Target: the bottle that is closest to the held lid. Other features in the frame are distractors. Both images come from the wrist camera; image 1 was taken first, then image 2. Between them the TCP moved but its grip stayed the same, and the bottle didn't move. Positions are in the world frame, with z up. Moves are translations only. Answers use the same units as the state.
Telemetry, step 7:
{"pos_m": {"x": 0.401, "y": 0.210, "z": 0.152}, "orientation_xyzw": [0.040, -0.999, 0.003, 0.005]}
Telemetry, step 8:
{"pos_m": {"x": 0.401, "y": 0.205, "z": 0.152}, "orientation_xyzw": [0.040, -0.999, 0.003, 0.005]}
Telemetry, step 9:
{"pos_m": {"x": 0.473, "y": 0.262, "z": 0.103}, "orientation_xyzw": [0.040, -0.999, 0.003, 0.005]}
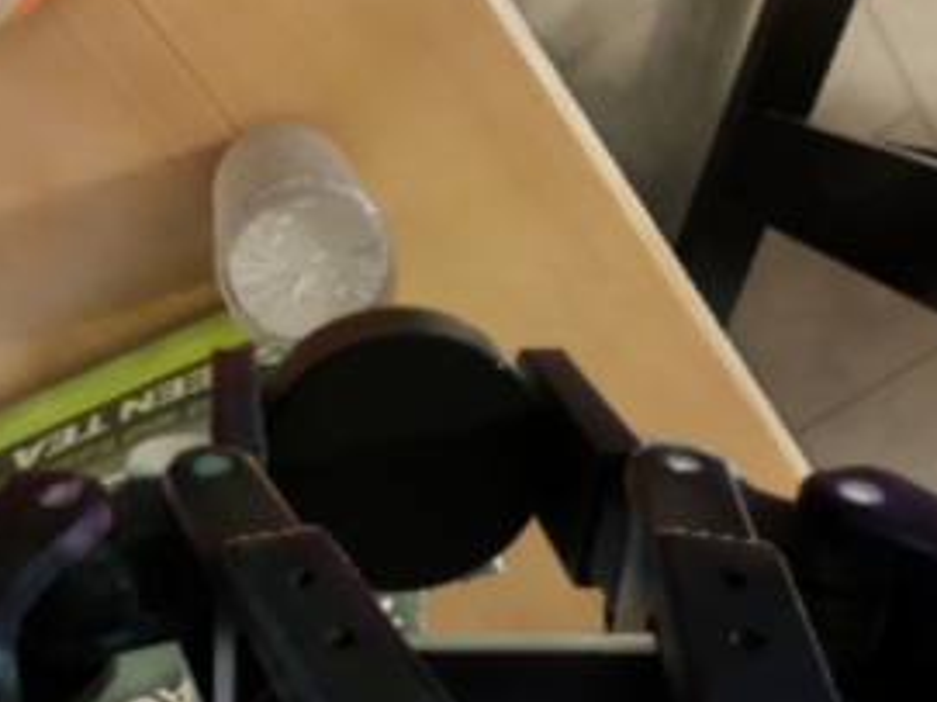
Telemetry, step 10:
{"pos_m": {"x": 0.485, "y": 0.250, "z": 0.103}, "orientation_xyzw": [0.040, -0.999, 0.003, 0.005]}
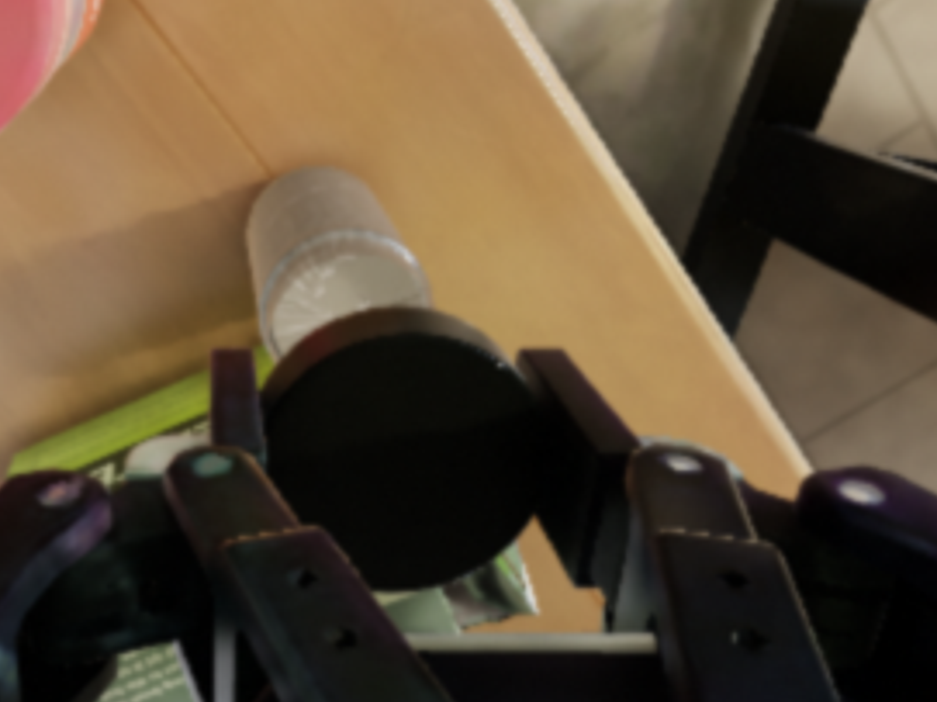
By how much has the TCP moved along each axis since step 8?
{"x": 0.084, "y": 0.045, "z": -0.049}
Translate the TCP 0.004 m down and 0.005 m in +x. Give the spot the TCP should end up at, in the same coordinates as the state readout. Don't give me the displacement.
{"x": 0.490, "y": 0.250, "z": 0.099}
